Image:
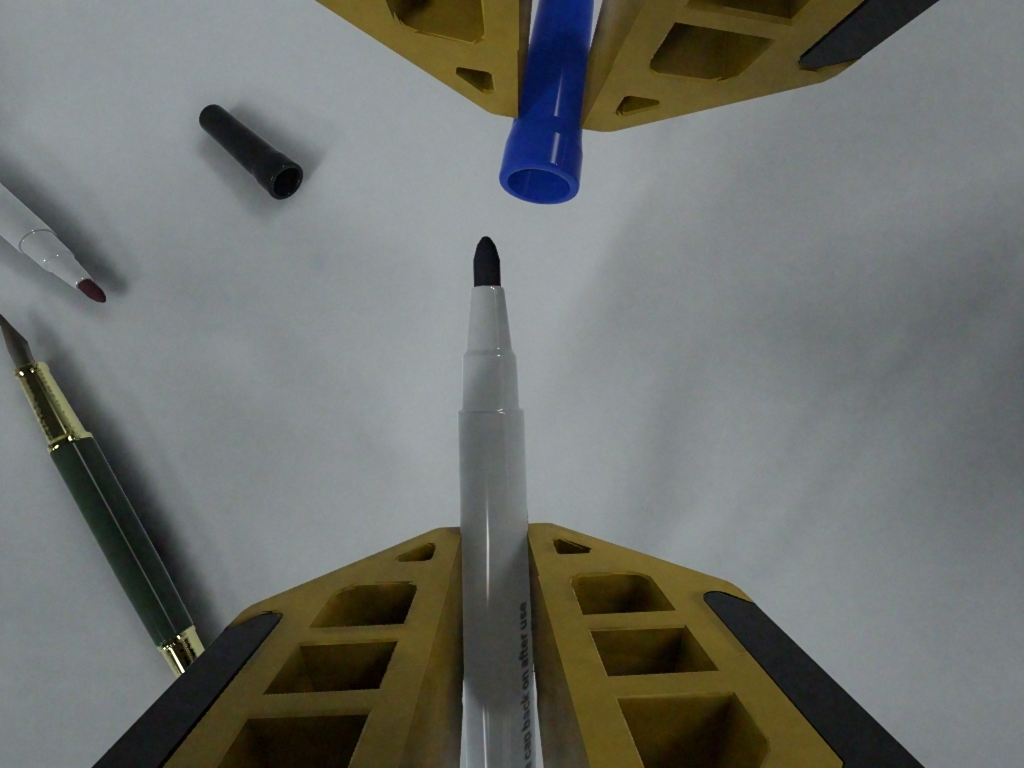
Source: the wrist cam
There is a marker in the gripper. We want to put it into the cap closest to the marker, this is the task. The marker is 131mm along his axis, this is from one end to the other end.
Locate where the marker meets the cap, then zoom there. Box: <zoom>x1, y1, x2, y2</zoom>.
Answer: <zoom>260, 30, 650, 420</zoom>
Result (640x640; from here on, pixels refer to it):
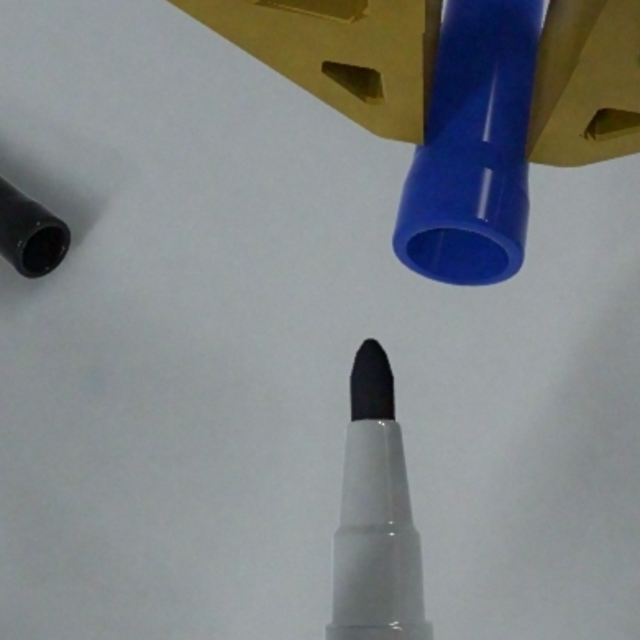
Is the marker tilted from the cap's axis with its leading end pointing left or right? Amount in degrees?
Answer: 10.6° left
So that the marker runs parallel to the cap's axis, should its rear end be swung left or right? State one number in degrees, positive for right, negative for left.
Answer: -10.6
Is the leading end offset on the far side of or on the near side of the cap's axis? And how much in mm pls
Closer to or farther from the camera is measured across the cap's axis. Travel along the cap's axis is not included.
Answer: 0 mm
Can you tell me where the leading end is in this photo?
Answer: (370, 339)
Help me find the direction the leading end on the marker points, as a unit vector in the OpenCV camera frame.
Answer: [-0.03, -1.00, -0.04]
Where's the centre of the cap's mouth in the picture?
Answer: (457, 256)
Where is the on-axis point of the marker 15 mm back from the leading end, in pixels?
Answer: (375, 486)
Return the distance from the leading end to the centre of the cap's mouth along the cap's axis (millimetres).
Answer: 10
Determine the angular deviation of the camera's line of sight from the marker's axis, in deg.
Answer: 75.8
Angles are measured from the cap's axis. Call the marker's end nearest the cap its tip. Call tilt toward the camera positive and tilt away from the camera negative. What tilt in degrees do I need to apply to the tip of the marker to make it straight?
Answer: -7.1°
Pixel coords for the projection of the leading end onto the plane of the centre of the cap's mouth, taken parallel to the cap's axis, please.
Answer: (386, 243)
